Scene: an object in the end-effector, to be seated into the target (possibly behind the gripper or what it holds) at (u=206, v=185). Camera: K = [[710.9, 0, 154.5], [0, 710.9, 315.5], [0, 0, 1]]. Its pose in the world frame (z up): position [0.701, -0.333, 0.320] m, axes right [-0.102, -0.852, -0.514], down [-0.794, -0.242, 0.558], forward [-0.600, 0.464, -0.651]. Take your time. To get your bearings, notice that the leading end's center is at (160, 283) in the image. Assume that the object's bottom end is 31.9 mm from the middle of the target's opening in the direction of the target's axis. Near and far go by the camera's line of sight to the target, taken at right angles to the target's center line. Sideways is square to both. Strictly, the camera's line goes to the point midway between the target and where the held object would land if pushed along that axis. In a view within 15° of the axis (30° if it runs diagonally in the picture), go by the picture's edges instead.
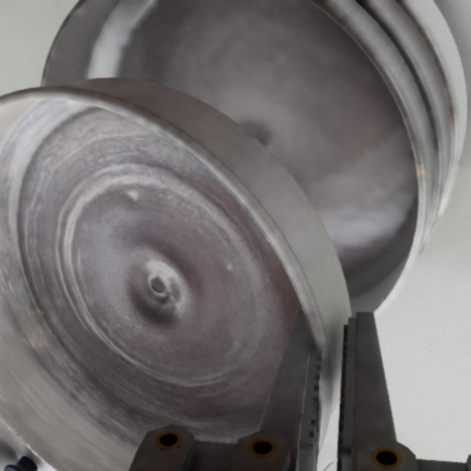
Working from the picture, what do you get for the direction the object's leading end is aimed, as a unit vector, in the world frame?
[-0.11, -0.02, -0.99]

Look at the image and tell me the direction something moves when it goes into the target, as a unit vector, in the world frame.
[0.00, 0.00, -1.00]

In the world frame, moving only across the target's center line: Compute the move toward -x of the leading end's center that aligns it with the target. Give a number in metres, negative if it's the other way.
-0.0243

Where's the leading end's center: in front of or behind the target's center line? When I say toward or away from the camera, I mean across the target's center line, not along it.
Behind

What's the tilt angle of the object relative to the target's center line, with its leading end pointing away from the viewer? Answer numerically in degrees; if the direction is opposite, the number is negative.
4

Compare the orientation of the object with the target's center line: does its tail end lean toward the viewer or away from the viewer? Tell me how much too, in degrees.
4 degrees toward

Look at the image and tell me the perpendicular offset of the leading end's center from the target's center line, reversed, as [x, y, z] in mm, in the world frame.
[24.3, -3.8, 0.0]

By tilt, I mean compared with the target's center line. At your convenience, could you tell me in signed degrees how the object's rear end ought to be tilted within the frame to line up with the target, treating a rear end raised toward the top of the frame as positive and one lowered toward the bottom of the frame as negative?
-5°
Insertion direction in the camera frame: [0.51, -0.56, 0.65]
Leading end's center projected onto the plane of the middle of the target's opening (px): (201, 240)
